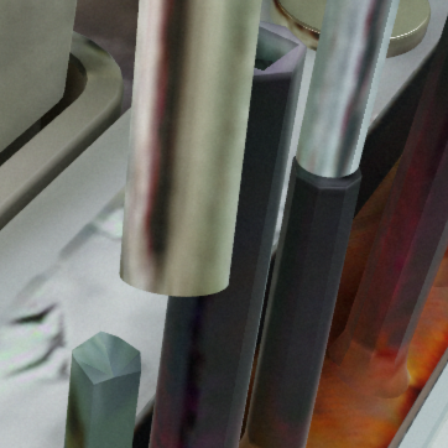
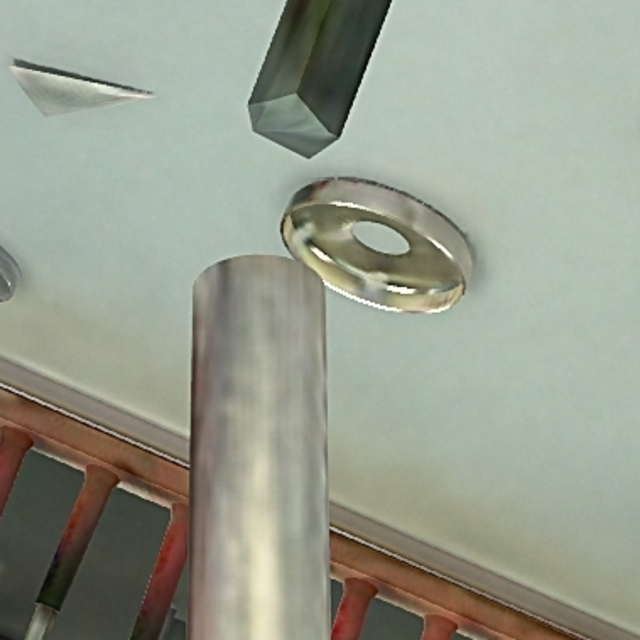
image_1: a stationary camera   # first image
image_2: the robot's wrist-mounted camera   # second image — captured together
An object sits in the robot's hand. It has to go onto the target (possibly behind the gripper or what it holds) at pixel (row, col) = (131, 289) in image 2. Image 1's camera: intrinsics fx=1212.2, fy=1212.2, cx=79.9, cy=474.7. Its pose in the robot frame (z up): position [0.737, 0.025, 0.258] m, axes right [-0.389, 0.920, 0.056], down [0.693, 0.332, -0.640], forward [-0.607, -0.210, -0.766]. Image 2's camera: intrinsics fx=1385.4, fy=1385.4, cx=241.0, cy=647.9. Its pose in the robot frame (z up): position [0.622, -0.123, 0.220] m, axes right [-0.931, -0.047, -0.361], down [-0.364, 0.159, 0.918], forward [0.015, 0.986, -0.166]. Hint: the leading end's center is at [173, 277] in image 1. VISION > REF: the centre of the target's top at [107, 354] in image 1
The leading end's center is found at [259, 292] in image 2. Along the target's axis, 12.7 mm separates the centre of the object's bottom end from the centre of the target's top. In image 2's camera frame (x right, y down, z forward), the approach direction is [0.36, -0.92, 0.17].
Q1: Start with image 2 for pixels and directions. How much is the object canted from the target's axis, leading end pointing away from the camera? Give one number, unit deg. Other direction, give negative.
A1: 11
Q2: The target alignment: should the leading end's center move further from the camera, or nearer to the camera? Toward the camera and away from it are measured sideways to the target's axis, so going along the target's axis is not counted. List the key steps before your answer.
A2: Image 2: leading end at [259, 292], target at [289, 131]
Image 1: leading end at [173, 277], target at [107, 354]
Let g be the gap along the axis, d the offset away from image 2's camera, and s the offset to the right in image 2
s ≈ 3.1 mm
In image 2 it looks 13.9 mm out along the axis: 0.87 g + 0.49 d - 0.01 s = 13.9
In image 1 it looks 6.6 mm across the axis (right is positive): 0.91 d + 0.42 s = 6.6
Solving: g = 12.7 mm, d = 5.8 mm
Final answer: nearer
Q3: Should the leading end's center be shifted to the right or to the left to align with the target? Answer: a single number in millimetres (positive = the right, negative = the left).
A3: -3.1
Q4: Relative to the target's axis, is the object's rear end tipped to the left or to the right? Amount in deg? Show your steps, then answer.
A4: Leading end at [259, 292]
30 mm back along its center line: [258, 596]
If it were straight, that would be at [138, 585]
The difference has a component of 111.5 px to the right
At about 11.36 px/mm, that's 111.5 / 11.36 = 9.8 mm
Its rear end leans asin(9.8 / 30) = 19° that way, so its leading end points to the left
Final answer: right, 19°
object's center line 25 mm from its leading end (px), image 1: [196, 46]
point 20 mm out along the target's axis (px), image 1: [120, 222]
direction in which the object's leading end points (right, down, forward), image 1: [-0.06, 0.88, 0.47]
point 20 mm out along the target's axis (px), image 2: [208, 325]
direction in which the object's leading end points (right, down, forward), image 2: [0.01, -0.95, 0.30]
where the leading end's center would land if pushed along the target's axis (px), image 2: [307, 174]
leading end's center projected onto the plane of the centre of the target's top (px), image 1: [161, 357]
